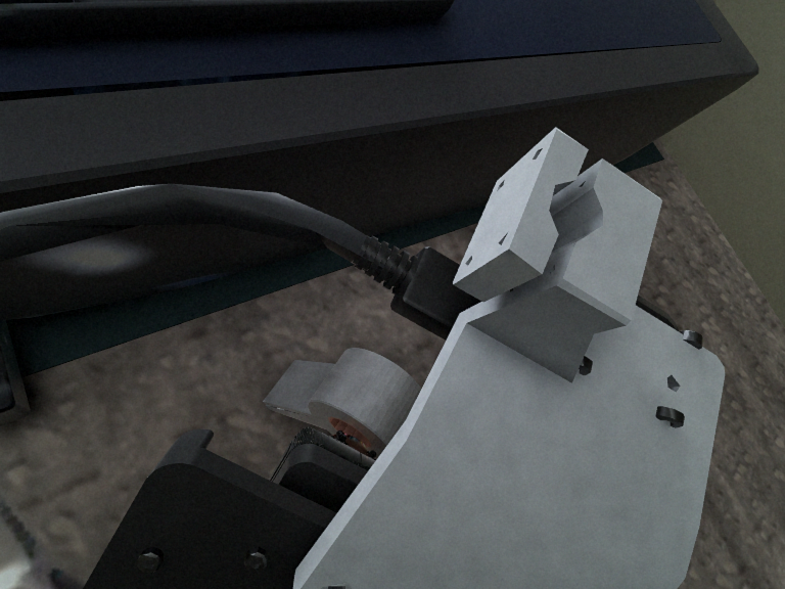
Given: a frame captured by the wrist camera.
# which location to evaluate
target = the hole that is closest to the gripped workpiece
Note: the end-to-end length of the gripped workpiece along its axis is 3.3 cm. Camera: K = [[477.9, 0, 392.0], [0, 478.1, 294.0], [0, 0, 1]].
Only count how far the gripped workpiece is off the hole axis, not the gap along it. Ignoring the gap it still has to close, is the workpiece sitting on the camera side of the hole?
No
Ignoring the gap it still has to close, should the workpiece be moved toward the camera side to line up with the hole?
Yes
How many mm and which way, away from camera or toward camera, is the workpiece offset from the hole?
3.0 mm away from the camera.
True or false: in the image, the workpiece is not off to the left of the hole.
True
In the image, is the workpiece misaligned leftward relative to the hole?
No
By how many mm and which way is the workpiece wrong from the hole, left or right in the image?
2.2 mm right
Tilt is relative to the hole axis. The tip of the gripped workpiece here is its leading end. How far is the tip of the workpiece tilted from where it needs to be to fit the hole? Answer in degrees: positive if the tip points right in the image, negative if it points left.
-8°
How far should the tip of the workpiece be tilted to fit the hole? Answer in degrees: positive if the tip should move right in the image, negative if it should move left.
+8°
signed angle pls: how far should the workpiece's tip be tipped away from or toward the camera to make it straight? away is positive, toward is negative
+3°
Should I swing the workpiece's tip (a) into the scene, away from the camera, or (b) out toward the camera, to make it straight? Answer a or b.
a
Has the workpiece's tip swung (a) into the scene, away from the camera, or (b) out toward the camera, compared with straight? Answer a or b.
b
